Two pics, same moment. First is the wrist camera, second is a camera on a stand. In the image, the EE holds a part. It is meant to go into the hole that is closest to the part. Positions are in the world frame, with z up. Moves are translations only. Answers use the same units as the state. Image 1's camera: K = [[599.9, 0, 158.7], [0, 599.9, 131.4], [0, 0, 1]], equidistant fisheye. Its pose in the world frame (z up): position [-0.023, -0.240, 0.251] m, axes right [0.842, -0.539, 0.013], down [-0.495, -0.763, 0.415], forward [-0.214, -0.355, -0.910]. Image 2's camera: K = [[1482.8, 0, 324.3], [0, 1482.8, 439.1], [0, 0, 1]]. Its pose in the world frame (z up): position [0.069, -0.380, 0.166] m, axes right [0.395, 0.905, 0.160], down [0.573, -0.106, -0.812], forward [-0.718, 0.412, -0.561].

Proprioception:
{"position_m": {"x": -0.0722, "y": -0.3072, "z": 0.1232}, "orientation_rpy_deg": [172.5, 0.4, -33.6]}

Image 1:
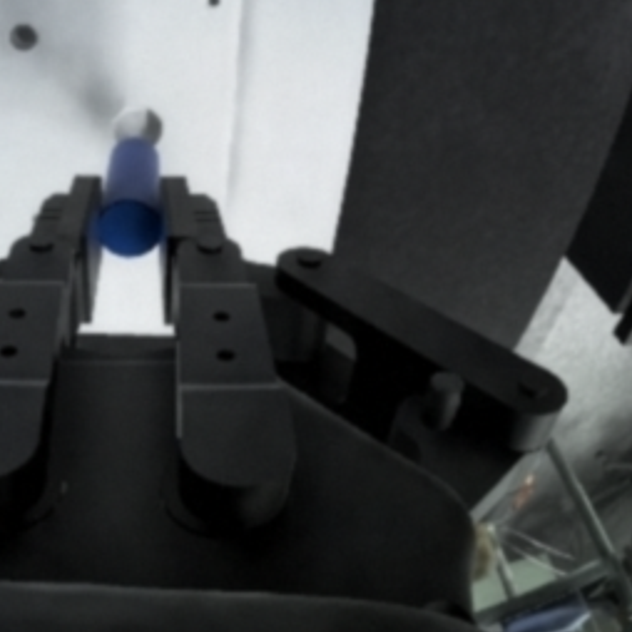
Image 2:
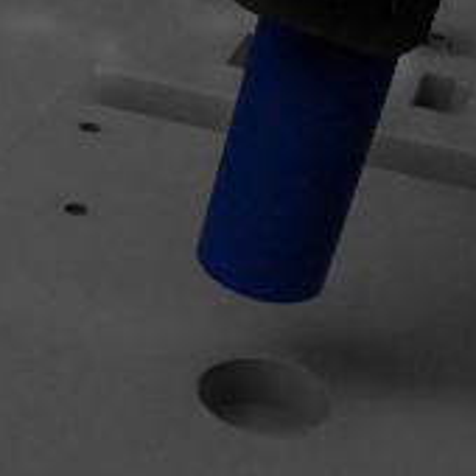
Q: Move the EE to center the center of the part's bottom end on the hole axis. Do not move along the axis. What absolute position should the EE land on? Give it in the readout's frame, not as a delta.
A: {"x": -0.0701, "y": -0.3047, "z": 0.1232}
